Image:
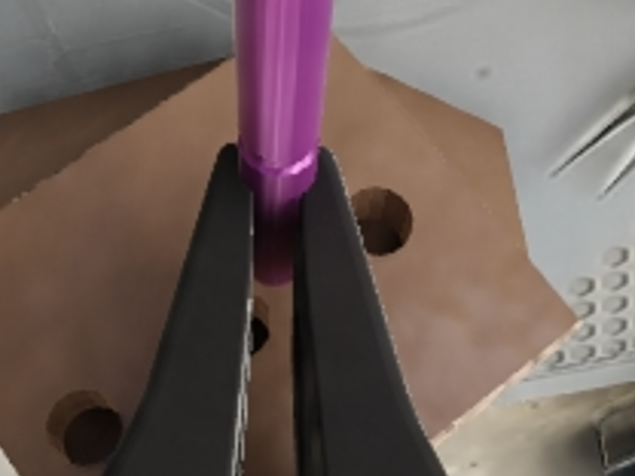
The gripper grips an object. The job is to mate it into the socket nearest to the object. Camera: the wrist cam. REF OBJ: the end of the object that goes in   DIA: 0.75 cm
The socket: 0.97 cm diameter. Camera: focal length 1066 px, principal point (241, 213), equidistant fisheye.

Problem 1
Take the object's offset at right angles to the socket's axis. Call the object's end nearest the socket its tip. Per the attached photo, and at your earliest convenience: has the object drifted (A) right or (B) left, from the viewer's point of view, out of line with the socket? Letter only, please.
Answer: A
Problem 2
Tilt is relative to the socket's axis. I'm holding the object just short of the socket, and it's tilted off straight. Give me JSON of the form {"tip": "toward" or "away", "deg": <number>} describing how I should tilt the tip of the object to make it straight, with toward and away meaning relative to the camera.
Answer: {"tip": "away", "deg": 3}
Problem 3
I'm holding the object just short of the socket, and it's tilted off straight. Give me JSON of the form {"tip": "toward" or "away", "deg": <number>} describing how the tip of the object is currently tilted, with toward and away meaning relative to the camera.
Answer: {"tip": "toward", "deg": 3}
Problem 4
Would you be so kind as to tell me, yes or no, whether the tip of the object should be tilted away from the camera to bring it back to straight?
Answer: Yes
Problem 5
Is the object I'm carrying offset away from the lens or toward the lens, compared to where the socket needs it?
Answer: It's offset away from the lens.
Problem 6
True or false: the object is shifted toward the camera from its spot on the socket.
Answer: False
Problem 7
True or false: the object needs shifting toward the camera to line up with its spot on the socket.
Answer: True
